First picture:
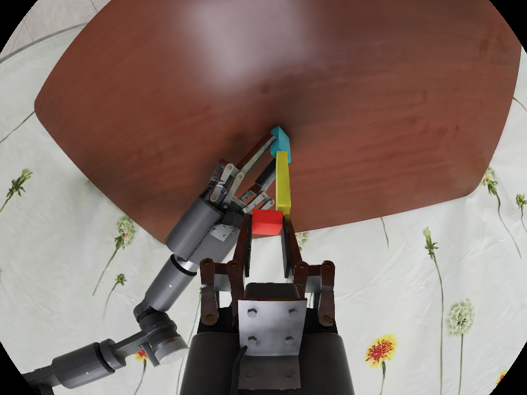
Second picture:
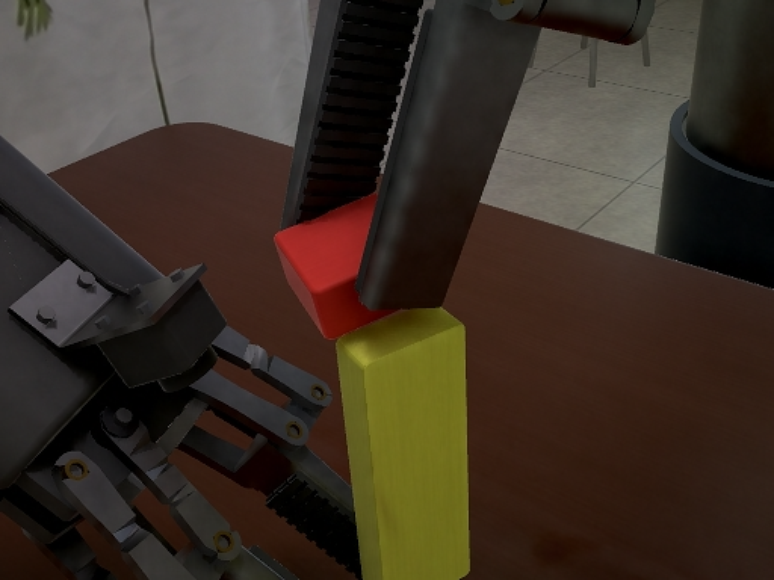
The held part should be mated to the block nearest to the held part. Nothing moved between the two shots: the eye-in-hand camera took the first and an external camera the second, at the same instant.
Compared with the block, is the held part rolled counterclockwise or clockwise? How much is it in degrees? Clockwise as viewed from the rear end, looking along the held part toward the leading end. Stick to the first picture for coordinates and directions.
8 degrees clockwise
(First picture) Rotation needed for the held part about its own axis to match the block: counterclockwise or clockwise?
Counterclockwise
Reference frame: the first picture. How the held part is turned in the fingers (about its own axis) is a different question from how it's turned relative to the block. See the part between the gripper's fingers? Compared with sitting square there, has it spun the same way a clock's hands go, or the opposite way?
It has spun the same way as a clock's hands, by 7°.
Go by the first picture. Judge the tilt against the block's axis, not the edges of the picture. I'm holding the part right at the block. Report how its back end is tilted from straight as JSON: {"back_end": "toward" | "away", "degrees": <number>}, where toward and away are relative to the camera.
{"back_end": "away", "degrees": 9}
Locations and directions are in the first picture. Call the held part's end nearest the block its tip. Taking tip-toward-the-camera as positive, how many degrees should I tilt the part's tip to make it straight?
-9 degrees
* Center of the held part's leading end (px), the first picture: x=266, y=216
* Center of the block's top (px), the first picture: x=283, y=213
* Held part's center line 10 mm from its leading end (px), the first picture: x=266, y=224
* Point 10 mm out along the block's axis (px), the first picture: x=283, y=221
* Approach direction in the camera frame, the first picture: [0.03, -0.76, 0.64]
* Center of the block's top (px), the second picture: x=400, y=329
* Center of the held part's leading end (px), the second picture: x=360, y=287
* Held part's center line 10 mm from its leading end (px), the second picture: x=352, y=255
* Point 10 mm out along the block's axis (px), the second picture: x=398, y=293
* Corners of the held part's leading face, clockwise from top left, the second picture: x=285, y=281, x=389, y=237, x=440, y=294, x=327, y=344
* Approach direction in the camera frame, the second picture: [0.05, 0.84, 0.54]
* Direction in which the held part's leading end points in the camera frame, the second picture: [0.18, 0.77, 0.61]
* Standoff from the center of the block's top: 3.0 mm
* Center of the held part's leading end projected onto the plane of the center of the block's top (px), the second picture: x=361, y=297
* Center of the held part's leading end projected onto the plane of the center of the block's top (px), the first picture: x=266, y=213
